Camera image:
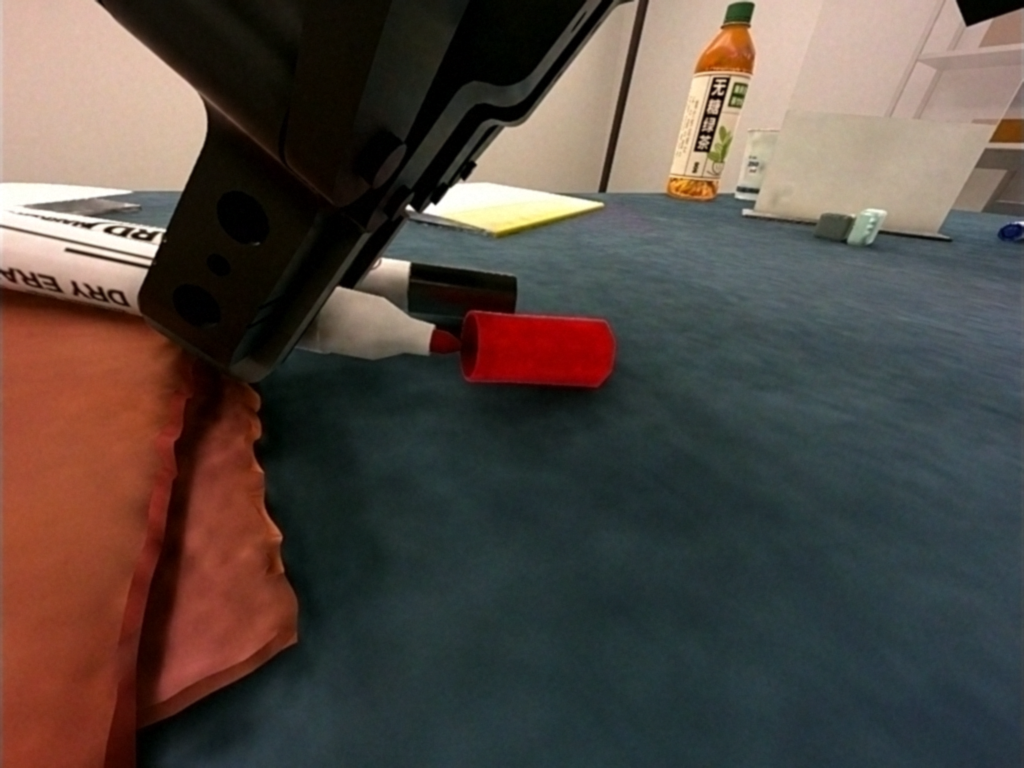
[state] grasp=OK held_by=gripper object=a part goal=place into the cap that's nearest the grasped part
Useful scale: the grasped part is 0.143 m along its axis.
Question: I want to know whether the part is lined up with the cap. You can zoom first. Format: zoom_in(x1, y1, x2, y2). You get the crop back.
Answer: zoom_in(300, 210, 530, 440)
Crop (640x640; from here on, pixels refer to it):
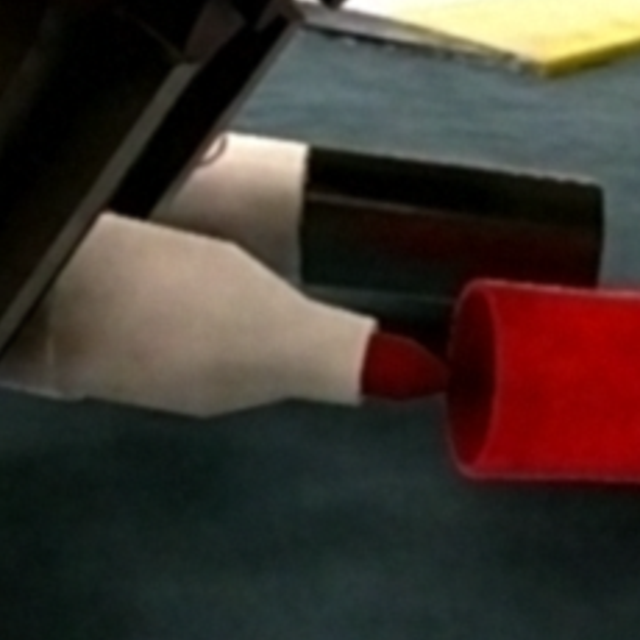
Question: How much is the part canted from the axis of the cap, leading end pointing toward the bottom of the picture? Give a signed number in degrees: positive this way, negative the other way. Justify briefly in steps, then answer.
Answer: Leading end at [448, 380]
20 mm back along its center line: [177, 322]
If it were straight, that would be at [158, 365]
The difference has a component of 44.8 px toward the top of the picture
At about 14.37 px/mm, that's 44.8 / 14.37 = 3.1 mm
Its tail end leans asin(3.1 / 20) = 9° that way, so its leading end points toward the bottom of the picture
So: 9
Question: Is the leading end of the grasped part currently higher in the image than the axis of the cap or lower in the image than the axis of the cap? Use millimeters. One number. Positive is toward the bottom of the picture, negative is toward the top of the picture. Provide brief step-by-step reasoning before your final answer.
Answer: Leading end at [448, 380], cap at [469, 378]
Gap along the axis ≈ 1.7 mm
Pushed straight in, it lands at [469, 381]
Its miss has a component of 3.6 px toward the bottom of the picture
Scale that way ≈ 13.39 px/mm
Offset = 3.6 / 13.39 = 0.3 mm
So: 0.3
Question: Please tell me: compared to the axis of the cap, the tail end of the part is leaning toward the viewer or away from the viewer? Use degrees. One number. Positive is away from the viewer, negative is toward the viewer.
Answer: 19
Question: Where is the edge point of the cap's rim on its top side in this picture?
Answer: [473, 290]
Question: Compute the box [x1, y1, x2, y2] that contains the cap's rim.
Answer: [447, 290, 495, 464]
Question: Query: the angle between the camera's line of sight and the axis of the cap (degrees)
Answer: 74 degrees
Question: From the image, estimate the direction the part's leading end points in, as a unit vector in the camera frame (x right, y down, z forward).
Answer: [0.98, 0.20, 0.08]
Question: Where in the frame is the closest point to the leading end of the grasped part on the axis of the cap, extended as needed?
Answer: [447, 377]
